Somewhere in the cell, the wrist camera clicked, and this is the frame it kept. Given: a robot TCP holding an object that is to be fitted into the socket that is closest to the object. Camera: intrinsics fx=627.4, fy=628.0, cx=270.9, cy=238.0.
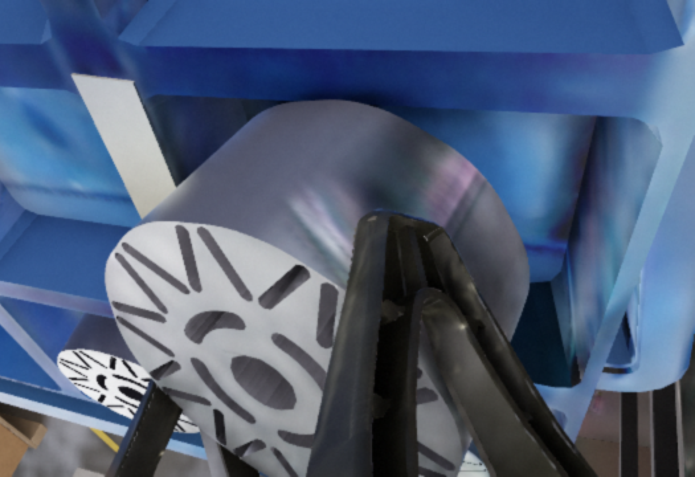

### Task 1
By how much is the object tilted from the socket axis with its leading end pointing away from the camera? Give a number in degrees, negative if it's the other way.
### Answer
7
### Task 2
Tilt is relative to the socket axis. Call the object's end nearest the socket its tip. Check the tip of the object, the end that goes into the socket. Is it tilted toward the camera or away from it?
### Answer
Away from it
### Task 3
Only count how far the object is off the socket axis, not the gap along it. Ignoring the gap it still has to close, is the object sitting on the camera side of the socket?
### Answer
Yes
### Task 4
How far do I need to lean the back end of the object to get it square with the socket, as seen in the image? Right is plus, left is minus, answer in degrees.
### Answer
12°
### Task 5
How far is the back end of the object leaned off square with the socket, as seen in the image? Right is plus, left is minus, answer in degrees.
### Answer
-12°
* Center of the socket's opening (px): (380, 258)
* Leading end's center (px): (356, 249)
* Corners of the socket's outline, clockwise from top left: (133, 92), (673, 117), (578, 392), (237, 326)
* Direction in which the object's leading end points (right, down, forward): [0.51, -0.60, 0.61]
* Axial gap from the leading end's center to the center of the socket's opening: 13.1 mm
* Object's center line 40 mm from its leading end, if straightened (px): (304, 411)
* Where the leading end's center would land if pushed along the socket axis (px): (369, 207)
